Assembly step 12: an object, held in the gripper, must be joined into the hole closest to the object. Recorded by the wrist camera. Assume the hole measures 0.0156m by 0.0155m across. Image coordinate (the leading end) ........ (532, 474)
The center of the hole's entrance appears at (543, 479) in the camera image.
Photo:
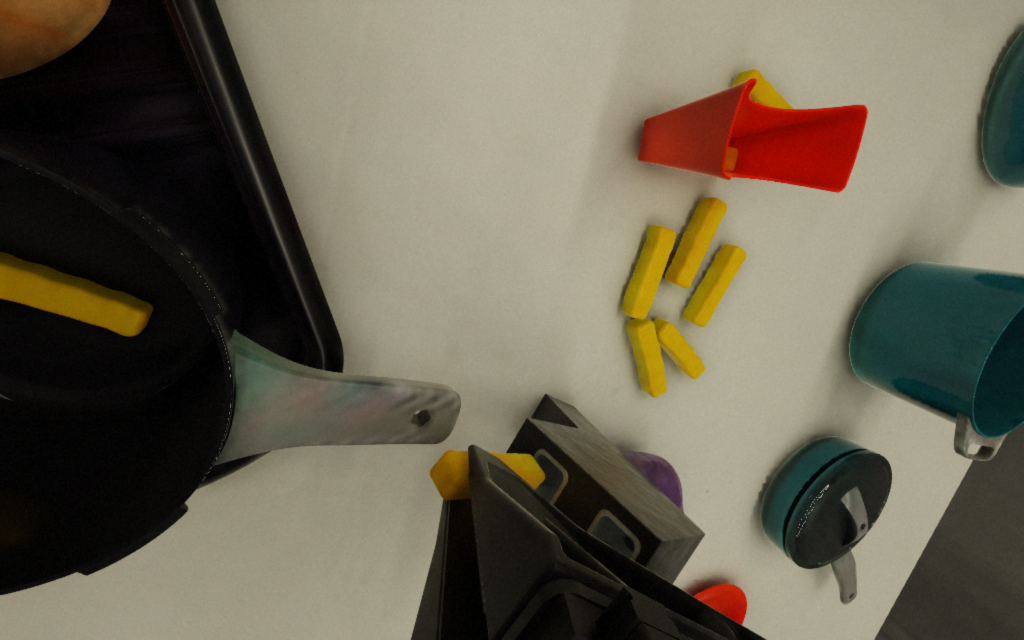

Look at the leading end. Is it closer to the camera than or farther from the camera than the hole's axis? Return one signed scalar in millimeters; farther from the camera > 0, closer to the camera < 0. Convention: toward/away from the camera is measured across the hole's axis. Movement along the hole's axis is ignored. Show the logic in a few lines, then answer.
Leading end at (532, 474), hole at (543, 479)
Gap along the axis ≈ 2.1 mm
Pushed straight in, it lands at (535, 474)
Its miss has a component of 7.9 px farther from the camera
Scale that way ≈ 2.0 px/mm
Offset = 7.9 / 2.0 = 4.0 mm
Answer: 4.0

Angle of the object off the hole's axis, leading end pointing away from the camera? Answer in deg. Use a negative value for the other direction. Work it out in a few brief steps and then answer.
If it were straight, the object would be seen about 36° from end-on
It's seen about 33° from end-on
Its rear end leans 36 - 33 = 3° closer to the camera, so its leading end points farther from the camera
Answer: 3

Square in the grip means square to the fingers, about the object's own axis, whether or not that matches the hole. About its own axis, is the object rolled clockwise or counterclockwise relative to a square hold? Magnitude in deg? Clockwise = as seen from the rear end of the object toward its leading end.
clockwise, 6°

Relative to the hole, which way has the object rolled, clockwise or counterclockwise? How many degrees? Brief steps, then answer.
Across its leading end, its midline runs from (525, 463) to (540, 485)
Matched to the hole, that would run from (523, 465) to (542, 483)
So it's rolled about 11° clockwise
Answer: clockwise, 11°

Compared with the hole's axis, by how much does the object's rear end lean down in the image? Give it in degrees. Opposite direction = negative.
2

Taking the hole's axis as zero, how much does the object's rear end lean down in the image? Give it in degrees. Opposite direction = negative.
2
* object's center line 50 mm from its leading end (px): (449, 475)
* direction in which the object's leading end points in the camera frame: [0.57, 0.25, 0.78]
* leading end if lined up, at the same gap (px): (540, 479)
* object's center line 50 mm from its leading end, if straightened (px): (442, 468)
